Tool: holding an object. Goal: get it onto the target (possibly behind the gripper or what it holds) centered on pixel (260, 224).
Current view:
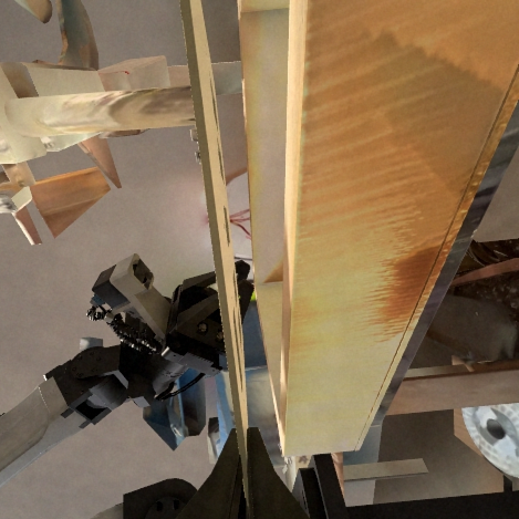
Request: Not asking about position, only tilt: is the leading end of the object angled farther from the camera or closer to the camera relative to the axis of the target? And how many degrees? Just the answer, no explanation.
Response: 1 degree closer
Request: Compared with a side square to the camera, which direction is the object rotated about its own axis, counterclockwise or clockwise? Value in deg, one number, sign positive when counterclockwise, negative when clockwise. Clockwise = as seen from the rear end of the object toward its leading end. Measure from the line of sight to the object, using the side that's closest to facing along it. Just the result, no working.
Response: -3
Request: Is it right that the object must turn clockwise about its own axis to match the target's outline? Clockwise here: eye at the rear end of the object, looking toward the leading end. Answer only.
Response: Yes
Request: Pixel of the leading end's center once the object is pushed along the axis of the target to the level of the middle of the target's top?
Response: [258, 225]
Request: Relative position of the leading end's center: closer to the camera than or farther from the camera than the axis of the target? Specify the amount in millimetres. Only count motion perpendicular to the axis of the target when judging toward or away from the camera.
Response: Unclear from this view: somewhere between 7.0 mm closer and 17.0 mm farther. A closer look or another angle would help.
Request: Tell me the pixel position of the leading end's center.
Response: [227, 228]
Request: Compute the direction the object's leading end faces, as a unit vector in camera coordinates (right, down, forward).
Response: [0.99, -0.11, -0.03]
